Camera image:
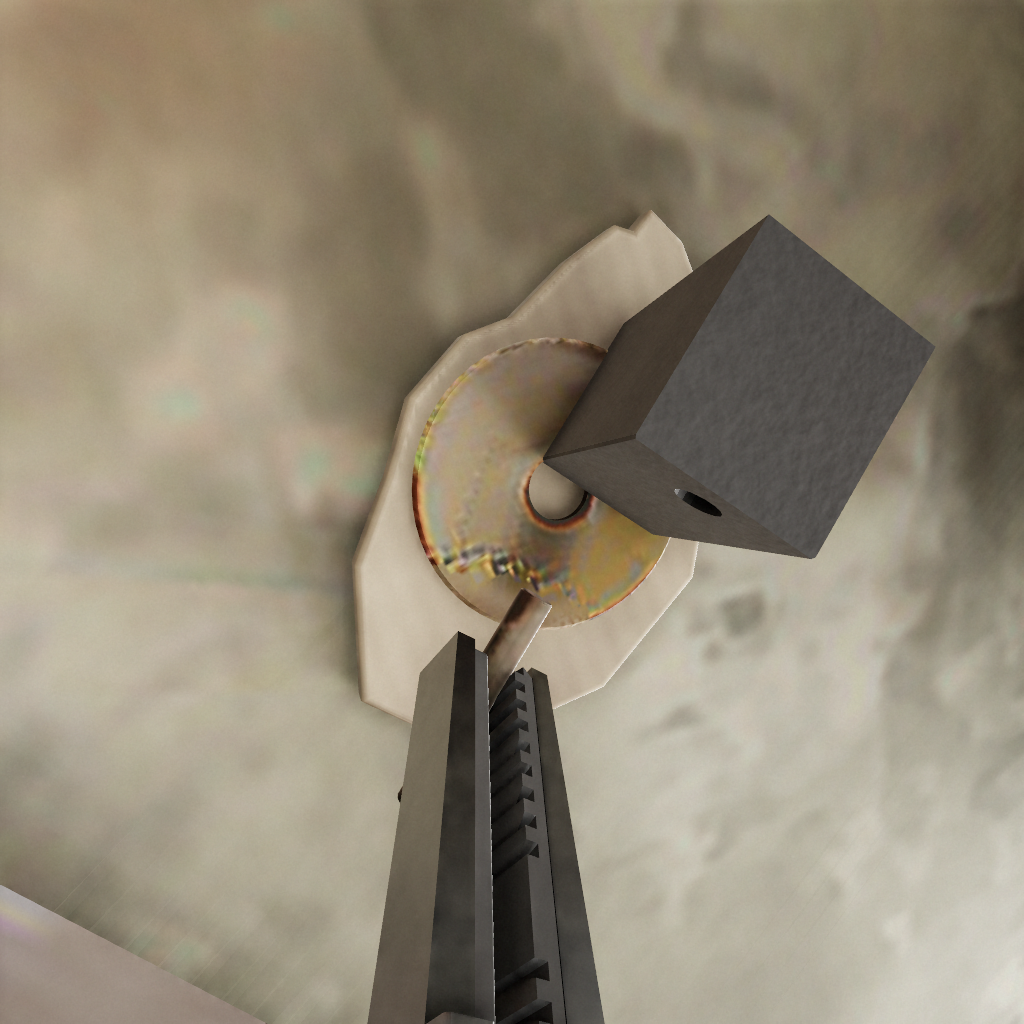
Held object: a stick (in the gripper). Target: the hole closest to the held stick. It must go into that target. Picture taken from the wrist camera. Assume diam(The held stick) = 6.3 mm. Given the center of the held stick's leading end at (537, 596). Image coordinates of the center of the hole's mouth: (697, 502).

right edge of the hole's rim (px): (721, 516)
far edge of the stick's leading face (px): (539, 595)
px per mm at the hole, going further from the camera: 1.5
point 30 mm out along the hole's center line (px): (605, 659)
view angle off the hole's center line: 77°
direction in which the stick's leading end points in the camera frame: [0.51, -0.86, -0.01]
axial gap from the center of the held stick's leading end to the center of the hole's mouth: 27.3 mm
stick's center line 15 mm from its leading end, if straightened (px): (492, 669)
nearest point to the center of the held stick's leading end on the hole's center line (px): (614, 644)
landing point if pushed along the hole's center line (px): (615, 466)

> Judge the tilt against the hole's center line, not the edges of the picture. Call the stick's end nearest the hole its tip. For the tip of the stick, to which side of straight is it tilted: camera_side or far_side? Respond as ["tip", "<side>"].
["tip", "camera_side"]

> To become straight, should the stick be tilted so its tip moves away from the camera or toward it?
It should be tilted so its tip moves away from the camera.

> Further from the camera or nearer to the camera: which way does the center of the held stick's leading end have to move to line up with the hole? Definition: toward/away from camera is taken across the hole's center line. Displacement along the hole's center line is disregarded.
nearer

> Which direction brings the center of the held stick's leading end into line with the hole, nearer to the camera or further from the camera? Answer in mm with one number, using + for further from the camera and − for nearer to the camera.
-6.5
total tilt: 5°
